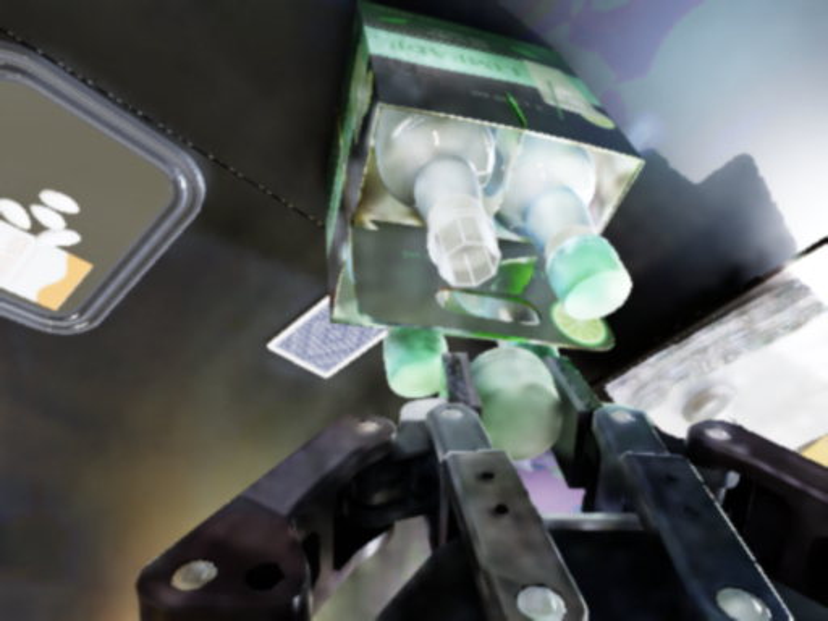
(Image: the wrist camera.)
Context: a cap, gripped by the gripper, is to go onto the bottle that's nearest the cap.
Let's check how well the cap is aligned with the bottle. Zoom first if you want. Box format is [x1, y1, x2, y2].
[320, 180, 630, 490]
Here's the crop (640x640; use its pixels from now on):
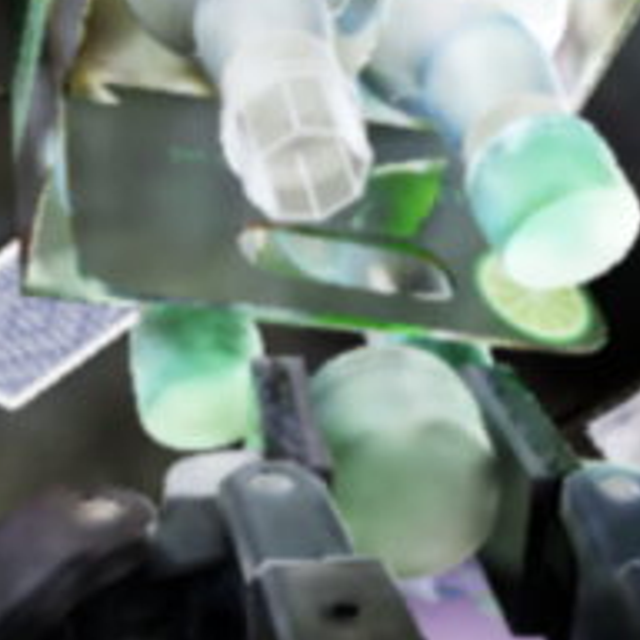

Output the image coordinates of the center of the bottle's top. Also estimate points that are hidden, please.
(309, 176)

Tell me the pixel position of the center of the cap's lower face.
(381, 421)

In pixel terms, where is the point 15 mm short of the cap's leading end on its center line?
(399, 482)

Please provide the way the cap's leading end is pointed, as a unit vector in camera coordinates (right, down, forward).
[-0.01, -0.42, 0.91]

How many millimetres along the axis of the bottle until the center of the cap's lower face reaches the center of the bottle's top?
40.9 mm

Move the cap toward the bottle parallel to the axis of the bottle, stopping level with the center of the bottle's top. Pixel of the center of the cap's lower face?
(319, 224)

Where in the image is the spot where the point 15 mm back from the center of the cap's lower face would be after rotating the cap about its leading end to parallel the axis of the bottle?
(409, 511)

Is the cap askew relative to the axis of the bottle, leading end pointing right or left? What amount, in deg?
0 degrees

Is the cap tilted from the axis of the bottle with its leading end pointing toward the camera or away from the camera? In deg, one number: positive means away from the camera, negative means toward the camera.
22

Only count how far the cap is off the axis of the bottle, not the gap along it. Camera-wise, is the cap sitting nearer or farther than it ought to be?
farther

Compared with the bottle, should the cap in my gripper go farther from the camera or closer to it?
It should go closer to the camera.

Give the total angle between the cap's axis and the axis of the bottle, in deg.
22
